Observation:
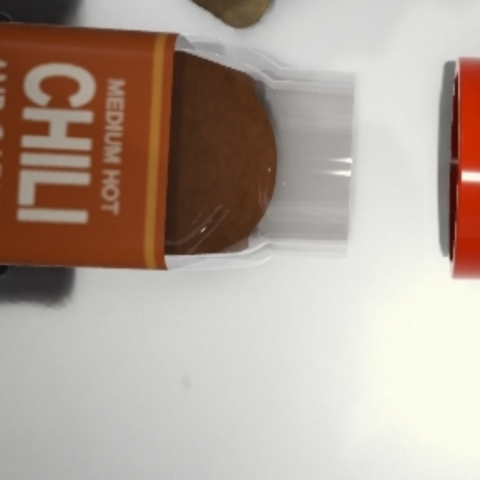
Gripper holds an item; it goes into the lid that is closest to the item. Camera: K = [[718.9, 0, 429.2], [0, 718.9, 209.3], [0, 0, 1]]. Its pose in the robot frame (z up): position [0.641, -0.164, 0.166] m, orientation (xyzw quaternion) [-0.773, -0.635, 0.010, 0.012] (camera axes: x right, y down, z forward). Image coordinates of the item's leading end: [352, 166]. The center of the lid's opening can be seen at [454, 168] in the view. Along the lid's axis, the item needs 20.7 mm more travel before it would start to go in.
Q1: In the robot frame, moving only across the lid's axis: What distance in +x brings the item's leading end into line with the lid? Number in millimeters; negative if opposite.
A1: 0
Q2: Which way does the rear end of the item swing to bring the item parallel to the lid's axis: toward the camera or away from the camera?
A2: Away
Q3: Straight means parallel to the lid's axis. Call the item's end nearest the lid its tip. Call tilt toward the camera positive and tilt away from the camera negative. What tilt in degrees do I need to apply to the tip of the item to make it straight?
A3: +5.9°
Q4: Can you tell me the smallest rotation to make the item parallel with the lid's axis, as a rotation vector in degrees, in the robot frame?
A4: [6, -1, 1]
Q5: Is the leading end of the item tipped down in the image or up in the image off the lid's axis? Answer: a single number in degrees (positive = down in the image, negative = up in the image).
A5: 1.2
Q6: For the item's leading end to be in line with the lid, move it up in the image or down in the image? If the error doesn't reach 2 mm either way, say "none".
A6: none
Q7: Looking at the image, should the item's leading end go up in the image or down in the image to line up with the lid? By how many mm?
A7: 0 mm
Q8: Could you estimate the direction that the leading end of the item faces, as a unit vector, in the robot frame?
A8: [0.23, 0.97, -0.10]
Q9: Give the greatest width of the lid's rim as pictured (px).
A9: 194 px
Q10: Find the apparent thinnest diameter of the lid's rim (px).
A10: 6 px
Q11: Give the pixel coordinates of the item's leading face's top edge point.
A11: [356, 71]
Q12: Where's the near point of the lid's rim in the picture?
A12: [458, 168]
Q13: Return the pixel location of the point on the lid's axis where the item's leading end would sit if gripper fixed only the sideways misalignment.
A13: [351, 165]
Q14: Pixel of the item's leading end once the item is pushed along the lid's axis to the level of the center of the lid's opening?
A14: [454, 169]
